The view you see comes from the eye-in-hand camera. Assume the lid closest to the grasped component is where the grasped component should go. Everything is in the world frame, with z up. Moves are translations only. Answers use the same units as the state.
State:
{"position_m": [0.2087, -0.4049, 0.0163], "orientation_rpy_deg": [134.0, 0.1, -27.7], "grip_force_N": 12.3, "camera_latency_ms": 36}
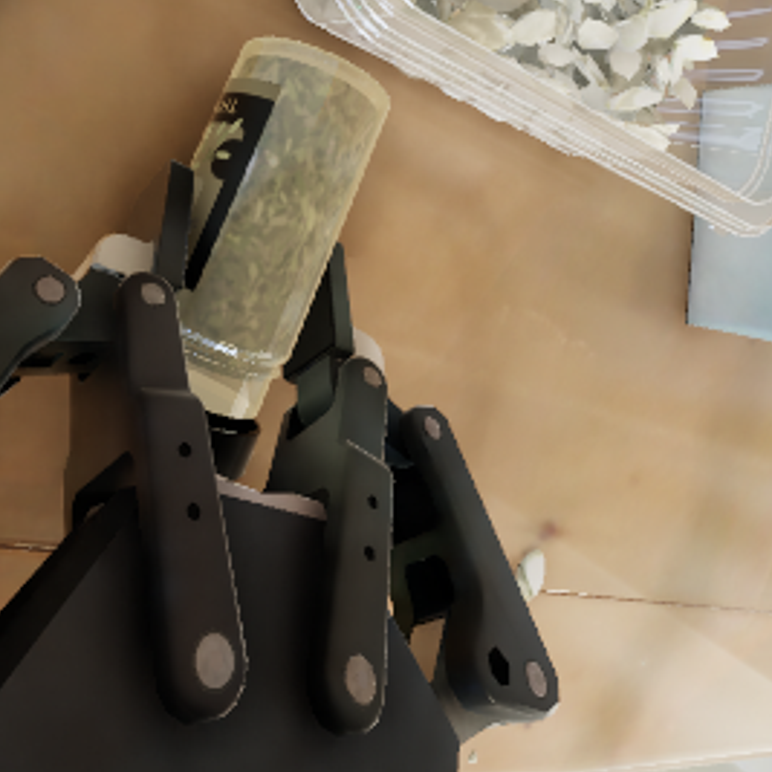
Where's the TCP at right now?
[0.2087, -0.4049, 0.0163]
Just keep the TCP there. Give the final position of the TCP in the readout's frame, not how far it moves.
[0.2087, -0.4049, 0.0163]
